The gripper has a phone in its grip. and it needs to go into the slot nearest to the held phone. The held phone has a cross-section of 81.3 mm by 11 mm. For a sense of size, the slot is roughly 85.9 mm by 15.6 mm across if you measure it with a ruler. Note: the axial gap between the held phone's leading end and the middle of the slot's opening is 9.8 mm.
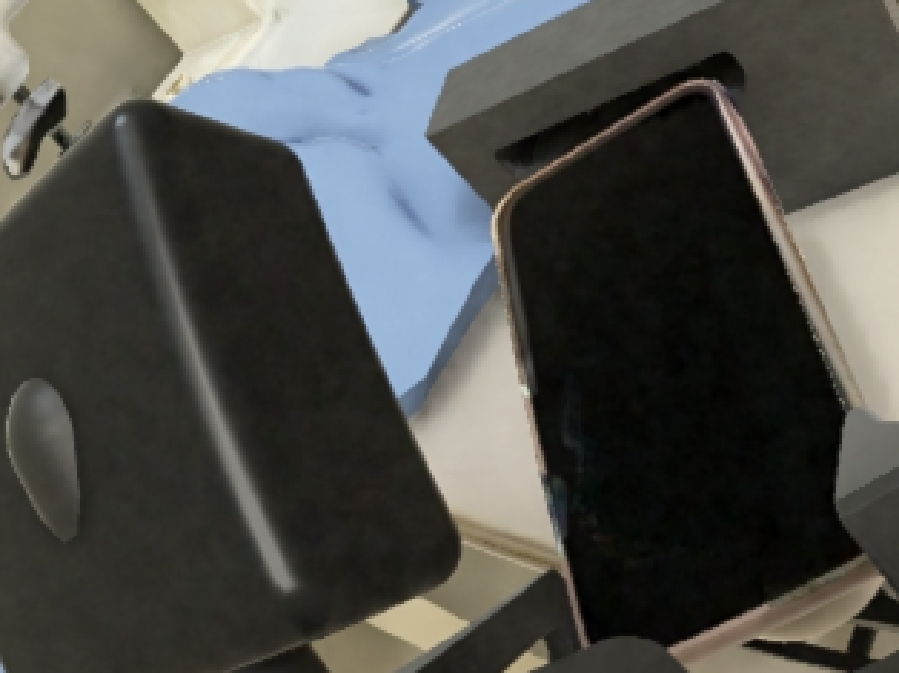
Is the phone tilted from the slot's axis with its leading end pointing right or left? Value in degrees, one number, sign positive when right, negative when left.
-15.5
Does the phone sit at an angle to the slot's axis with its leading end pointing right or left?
Left
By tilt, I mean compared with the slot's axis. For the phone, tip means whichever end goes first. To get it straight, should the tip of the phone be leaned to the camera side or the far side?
Lean it 3.0° to the camera side.
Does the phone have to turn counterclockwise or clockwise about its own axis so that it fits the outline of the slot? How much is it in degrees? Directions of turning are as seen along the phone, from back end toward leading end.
0.0°
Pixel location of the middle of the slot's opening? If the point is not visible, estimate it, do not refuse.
(616, 121)
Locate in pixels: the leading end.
(603, 143)
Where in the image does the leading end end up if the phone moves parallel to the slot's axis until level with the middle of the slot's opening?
(606, 122)
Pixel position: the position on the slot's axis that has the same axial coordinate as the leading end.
(613, 142)
